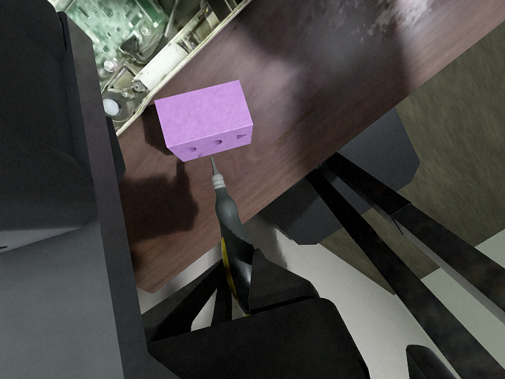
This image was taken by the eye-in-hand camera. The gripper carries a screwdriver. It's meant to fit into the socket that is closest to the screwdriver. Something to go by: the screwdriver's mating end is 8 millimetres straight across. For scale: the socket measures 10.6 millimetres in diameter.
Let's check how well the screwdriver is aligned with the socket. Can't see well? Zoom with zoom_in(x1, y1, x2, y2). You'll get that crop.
zoom_in(150, 110, 250, 210)
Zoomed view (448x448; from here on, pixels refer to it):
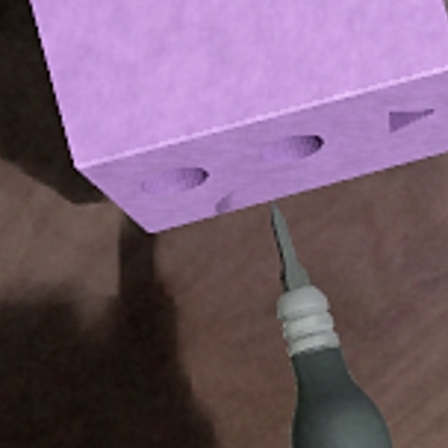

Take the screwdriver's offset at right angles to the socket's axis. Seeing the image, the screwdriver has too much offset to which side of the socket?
The left

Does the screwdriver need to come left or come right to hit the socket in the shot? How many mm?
Right, 5.1 mm

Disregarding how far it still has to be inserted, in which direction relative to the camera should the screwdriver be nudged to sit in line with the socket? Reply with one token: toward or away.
away

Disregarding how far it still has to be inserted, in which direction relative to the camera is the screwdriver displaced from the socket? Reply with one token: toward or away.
toward

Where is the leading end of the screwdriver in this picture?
(272, 202)

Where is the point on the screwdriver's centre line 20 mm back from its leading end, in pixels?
(307, 324)

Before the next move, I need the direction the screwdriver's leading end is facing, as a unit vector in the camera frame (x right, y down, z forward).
[-0.29, -0.95, 0.11]

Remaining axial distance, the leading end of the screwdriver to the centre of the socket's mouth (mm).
8.5 mm

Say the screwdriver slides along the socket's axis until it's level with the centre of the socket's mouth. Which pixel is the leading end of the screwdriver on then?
(258, 151)
